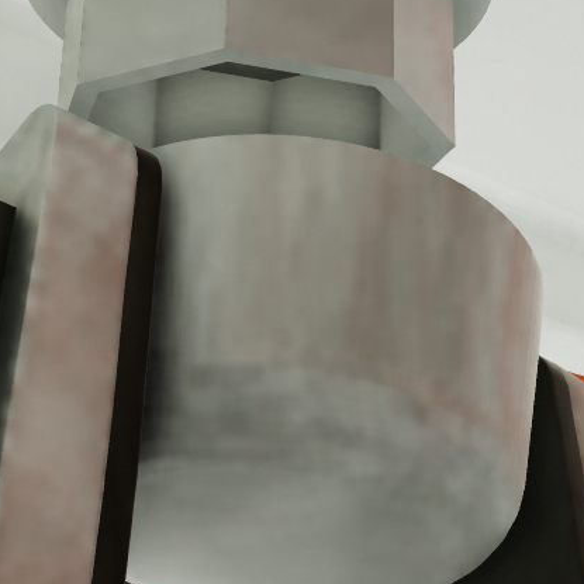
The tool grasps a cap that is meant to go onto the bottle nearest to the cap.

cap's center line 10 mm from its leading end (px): (270, 445)
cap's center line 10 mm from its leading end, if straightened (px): (278, 460)
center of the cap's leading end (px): (282, 303)
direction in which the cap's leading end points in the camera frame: [0.09, -0.82, 0.56]
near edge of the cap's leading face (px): (296, 135)
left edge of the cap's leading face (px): (30, 284)
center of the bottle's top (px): (250, 149)
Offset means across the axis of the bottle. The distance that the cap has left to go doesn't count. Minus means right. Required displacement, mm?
2.4 mm
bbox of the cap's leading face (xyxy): [29, 134, 543, 424]
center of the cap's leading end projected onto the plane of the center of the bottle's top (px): (287, 151)
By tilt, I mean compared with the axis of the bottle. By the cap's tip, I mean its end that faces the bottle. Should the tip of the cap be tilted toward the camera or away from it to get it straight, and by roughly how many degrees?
Toward the camera, 15°
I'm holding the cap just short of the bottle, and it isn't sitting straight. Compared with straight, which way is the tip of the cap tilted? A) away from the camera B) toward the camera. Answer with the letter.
A
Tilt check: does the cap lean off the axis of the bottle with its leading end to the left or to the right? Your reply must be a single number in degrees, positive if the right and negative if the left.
3
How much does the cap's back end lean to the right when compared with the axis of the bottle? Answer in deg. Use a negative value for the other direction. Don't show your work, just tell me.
-3
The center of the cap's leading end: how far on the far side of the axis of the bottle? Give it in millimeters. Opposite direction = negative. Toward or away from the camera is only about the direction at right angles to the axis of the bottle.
0.1
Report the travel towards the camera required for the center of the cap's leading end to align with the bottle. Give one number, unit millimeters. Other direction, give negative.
0.1
